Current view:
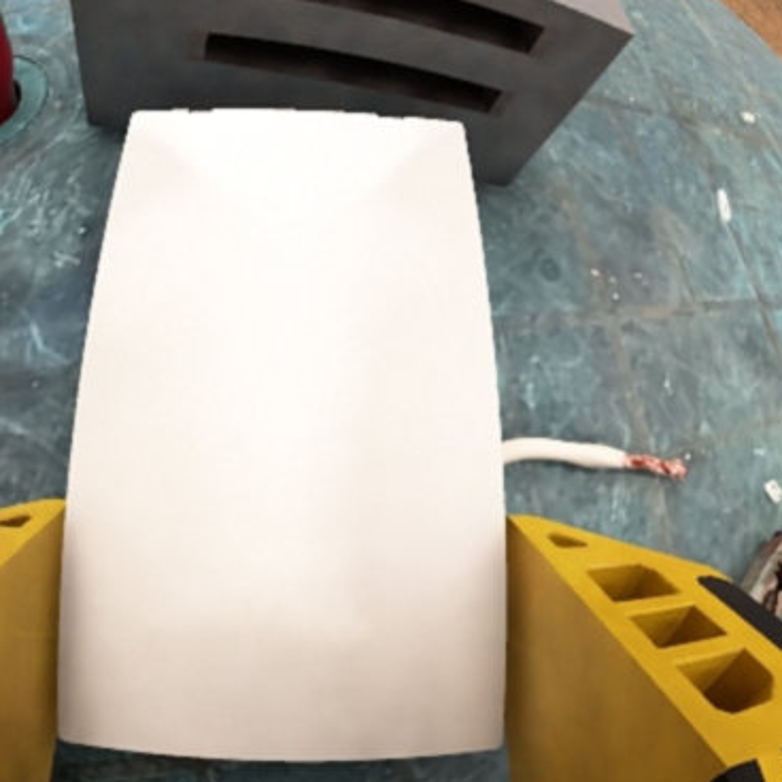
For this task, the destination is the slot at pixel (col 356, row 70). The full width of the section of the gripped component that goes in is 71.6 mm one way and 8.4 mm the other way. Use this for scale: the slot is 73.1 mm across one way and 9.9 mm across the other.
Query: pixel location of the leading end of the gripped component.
(296, 120)

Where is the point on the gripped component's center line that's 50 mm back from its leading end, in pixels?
(290, 328)

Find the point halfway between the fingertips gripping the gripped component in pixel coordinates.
(285, 535)

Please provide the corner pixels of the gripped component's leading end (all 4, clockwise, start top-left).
(132, 111), (461, 118), (453, 141), (139, 134)

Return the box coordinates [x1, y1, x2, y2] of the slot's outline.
[202, 34, 501, 109]

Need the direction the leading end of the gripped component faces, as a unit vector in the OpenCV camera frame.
[0.02, -0.95, 0.31]

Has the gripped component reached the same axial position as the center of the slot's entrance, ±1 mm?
No

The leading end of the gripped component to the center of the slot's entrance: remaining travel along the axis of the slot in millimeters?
19 mm

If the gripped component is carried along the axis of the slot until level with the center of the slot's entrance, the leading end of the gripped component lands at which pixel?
(300, 62)

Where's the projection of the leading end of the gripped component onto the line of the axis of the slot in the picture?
(357, 128)

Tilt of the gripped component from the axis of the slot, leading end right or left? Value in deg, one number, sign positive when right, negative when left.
-1

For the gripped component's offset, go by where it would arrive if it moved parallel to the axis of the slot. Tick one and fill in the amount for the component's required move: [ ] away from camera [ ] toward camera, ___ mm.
Away from camera, 2 mm

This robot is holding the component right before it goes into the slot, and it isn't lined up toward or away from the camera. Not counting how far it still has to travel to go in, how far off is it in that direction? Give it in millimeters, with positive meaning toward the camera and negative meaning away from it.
+2 mm

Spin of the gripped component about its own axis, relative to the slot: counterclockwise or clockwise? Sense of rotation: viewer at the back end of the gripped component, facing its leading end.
Counterclockwise

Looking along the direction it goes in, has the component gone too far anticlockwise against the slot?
Yes

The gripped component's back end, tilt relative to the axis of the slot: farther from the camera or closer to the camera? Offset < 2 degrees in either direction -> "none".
none

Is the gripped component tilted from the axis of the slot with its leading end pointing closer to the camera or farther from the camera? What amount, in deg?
Farther, 1 degree
